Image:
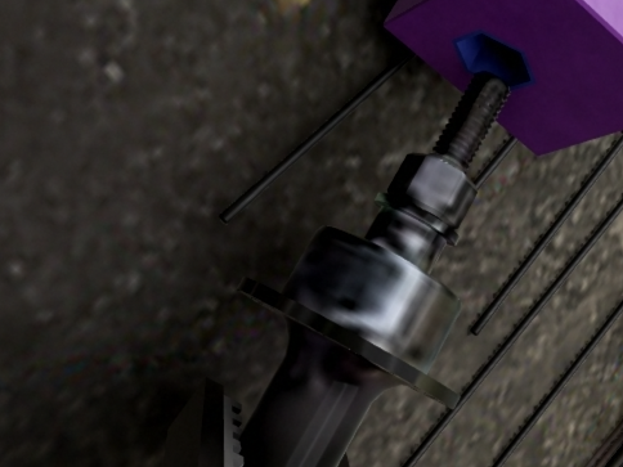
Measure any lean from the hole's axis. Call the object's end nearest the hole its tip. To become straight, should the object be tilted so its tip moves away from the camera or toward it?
It should be tilted so its tip moves away from the camera.
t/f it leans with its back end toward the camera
false
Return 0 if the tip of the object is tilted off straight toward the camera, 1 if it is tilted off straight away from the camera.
0
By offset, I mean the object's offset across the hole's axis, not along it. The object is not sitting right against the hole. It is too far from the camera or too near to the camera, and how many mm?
Too far from the camera, by 1.9 mm.
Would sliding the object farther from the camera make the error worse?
Yes
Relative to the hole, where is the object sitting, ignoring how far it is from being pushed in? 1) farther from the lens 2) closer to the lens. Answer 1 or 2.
1
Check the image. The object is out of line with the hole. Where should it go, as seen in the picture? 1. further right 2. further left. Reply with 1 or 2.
2
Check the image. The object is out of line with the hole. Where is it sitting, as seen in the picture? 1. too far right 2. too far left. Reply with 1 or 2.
1
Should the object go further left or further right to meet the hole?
left
